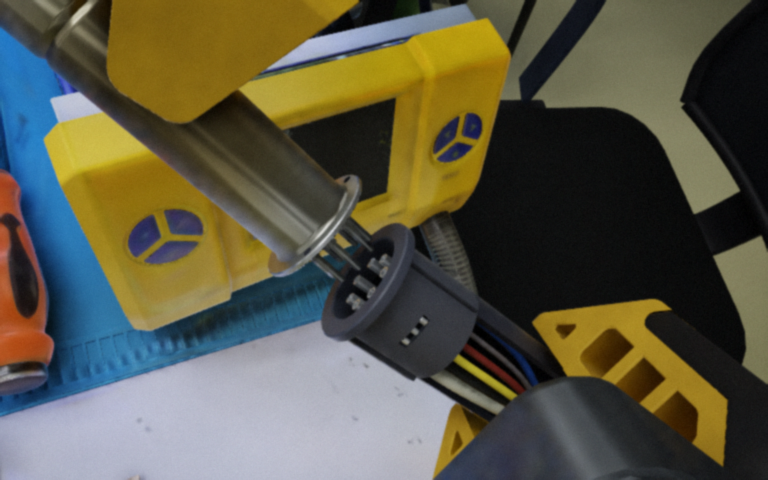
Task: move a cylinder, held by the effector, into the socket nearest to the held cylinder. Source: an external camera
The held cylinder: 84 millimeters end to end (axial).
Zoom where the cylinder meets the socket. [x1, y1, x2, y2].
[200, 120, 470, 390]
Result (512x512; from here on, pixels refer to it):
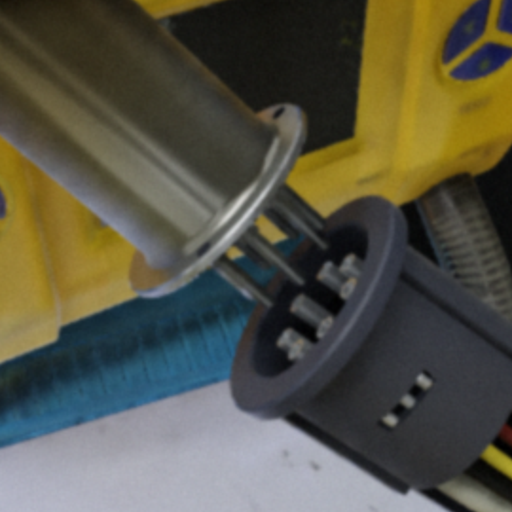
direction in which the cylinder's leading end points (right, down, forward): [0.67, 0.63, 0.40]
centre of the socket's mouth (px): [306, 298]
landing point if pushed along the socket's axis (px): [302, 272]
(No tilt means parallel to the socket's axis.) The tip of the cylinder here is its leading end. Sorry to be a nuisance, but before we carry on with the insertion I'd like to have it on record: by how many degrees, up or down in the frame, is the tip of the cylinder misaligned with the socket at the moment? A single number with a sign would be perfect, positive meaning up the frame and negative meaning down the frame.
-6°
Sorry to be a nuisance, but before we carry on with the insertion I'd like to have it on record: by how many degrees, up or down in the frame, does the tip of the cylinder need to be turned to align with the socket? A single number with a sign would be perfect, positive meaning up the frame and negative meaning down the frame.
+6°
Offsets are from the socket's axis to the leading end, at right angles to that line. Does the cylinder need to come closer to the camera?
Yes.
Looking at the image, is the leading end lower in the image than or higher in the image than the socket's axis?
higher
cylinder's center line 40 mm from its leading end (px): [37, 39]
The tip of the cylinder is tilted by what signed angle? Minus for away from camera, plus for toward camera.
-4°
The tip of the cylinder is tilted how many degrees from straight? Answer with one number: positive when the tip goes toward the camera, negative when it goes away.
-4°
